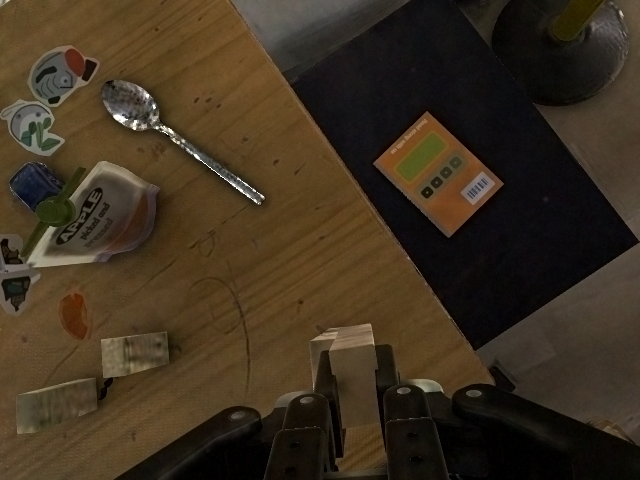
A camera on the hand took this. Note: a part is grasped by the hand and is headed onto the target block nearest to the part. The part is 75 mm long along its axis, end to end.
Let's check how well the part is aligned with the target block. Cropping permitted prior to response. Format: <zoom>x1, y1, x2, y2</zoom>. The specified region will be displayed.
<zoom>260, 280, 430, 450</zoom>
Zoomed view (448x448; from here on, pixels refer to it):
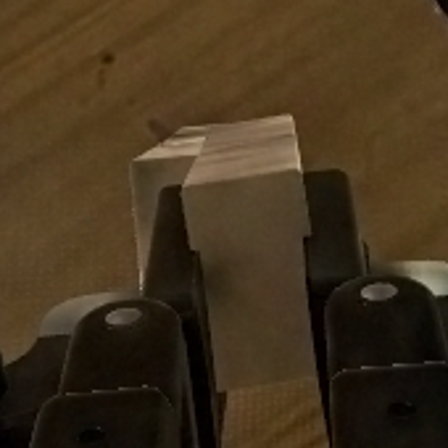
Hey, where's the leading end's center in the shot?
[262, 190]
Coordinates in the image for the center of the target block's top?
[175, 225]
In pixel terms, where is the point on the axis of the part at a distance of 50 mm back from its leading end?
[261, 239]
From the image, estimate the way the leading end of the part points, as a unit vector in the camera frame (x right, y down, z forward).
[0.08, 0.08, 0.99]
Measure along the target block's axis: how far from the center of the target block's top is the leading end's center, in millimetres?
Can't tell exactly from nearly end-on: probably 0 to 24 mm. A look from the side would help.
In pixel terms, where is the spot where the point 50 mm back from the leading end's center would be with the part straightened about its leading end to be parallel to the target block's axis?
[257, 225]
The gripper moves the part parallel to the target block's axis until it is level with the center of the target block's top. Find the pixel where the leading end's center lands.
[263, 185]
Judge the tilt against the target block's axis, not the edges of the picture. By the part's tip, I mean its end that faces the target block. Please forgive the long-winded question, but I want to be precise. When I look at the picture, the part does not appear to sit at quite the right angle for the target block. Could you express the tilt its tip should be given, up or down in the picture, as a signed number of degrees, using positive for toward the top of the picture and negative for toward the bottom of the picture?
-2.2°
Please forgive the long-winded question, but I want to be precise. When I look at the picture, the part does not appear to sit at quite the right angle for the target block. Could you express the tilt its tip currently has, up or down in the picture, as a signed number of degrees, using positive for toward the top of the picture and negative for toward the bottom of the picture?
+2.2°
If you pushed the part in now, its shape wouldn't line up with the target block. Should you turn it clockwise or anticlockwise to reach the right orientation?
Turn it clockwise.
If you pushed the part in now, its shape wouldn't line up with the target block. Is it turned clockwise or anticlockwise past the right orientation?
It's turned anticlockwise past it.
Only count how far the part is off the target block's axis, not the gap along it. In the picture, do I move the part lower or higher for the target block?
Move it lower in the picture.
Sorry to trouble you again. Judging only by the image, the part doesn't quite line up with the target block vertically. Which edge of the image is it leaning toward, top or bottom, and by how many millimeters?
Top, 7.4 mm
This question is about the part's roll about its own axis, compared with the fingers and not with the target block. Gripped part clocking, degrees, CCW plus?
+3.1°
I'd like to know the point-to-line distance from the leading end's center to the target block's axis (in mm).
17.8 mm
